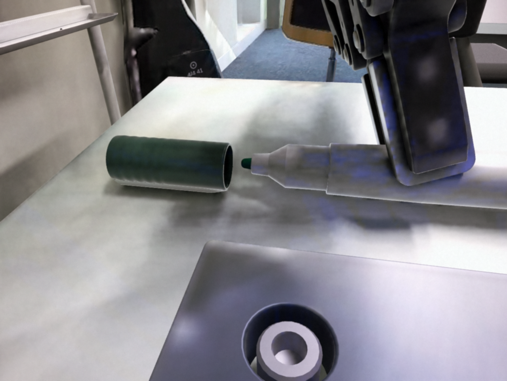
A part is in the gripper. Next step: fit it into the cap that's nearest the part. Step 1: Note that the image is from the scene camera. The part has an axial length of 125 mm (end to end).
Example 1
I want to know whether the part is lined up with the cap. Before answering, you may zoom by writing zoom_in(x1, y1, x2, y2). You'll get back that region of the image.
zoom_in(190, 100, 330, 240)
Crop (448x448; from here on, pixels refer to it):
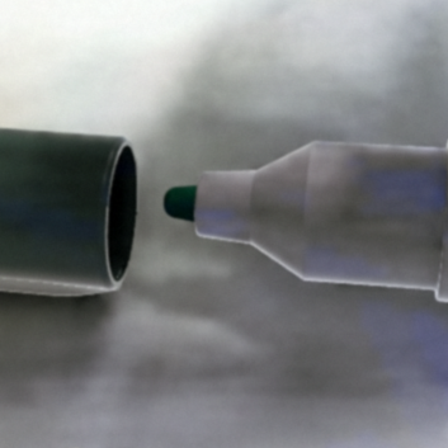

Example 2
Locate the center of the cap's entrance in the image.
(122, 213)

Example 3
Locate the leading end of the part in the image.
(163, 201)

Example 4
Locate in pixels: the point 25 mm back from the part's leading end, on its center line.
(393, 216)

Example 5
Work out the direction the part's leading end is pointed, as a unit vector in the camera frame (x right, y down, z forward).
[-0.98, -0.08, 0.16]

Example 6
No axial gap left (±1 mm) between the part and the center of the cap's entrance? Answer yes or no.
no

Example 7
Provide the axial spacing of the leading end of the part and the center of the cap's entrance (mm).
4.6 mm

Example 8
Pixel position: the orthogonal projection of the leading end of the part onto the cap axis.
(163, 216)

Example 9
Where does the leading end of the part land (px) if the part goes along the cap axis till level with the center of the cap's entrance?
(123, 198)
